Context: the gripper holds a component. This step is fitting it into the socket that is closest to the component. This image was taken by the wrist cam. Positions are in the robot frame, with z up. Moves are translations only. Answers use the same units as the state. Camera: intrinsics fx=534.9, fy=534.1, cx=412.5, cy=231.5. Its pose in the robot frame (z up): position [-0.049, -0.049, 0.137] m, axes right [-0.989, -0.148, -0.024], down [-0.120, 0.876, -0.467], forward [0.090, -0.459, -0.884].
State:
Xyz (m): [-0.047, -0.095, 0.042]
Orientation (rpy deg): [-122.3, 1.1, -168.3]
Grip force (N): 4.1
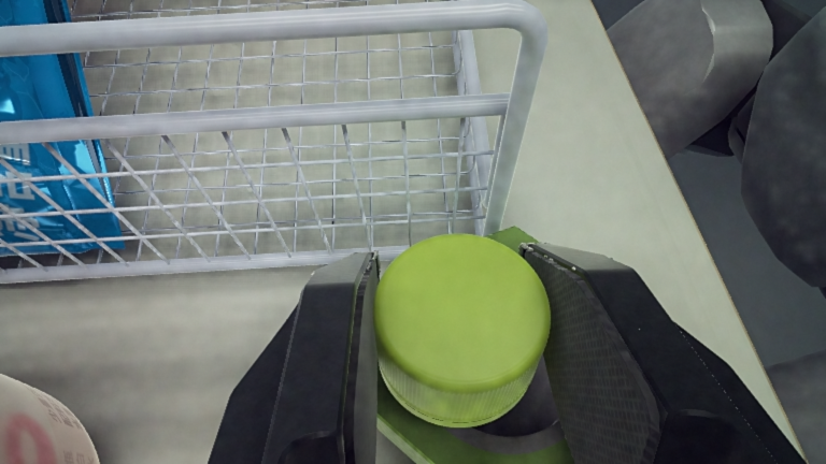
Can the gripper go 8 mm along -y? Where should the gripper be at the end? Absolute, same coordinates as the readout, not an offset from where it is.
[-0.047, -0.103, 0.042]

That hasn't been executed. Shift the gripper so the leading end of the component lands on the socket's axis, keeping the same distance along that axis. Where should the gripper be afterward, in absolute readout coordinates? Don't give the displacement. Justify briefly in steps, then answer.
Now at [-0.047, -0.095, 0.042]
Move by [-0.010, -0.002, 0.000]
x: -0.047 - 0.010 = -0.057
y: -0.095 - 0.002 = -0.097
z: 0.042 + 0.000 = 0.042
So: [-0.057, -0.097, 0.042]
